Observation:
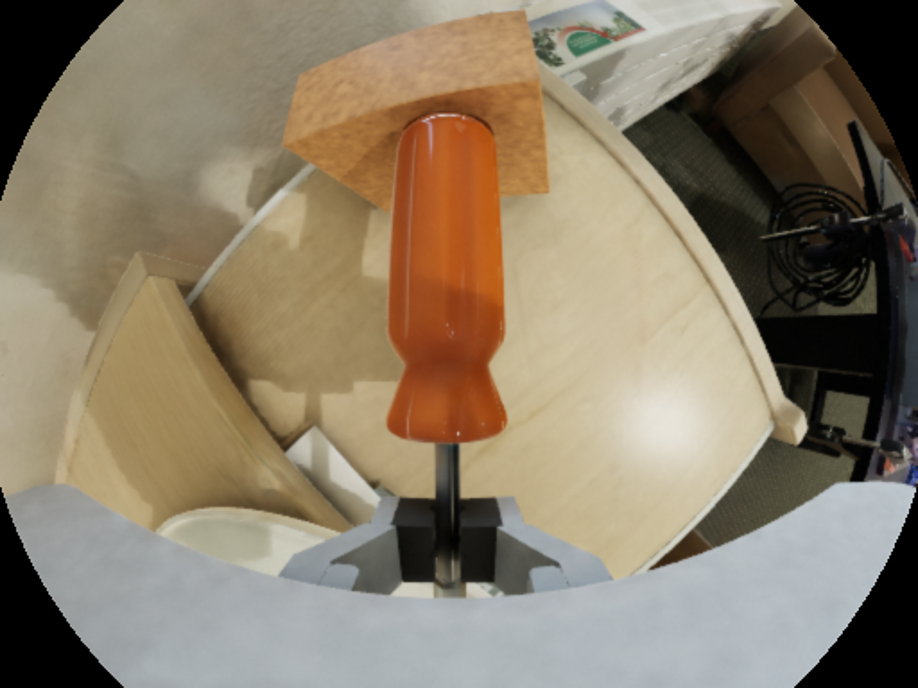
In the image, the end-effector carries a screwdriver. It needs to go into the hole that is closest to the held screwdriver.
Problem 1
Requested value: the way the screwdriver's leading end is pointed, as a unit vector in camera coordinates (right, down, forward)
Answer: [-0.01, -0.99, 0.11]

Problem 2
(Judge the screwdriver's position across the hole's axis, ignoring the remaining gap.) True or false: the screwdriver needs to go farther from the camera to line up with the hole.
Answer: True

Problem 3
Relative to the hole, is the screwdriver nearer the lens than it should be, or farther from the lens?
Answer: Nearer

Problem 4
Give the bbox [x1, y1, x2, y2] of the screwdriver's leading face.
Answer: [404, 109, 489, 163]

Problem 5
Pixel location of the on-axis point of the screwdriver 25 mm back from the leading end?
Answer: [446, 203]

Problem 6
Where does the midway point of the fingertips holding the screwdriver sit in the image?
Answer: [448, 517]

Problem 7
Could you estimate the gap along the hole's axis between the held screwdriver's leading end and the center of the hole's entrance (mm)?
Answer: 4

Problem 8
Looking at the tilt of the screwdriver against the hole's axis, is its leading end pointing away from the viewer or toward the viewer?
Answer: Away

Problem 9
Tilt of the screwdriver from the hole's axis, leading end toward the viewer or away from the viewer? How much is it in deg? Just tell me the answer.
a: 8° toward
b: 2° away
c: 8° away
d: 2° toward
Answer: c

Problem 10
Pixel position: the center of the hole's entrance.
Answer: [446, 139]

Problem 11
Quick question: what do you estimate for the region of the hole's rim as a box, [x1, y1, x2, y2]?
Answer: [398, 110, 494, 161]

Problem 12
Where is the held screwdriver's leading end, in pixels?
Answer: [446, 138]

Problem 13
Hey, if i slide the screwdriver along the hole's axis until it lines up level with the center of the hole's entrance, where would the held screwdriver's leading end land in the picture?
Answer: [446, 128]

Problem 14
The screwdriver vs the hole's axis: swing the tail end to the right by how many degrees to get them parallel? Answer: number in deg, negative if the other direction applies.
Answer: 1

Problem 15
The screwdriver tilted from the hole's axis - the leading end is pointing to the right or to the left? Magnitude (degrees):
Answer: 1° right

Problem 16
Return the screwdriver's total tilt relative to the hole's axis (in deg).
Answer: 8
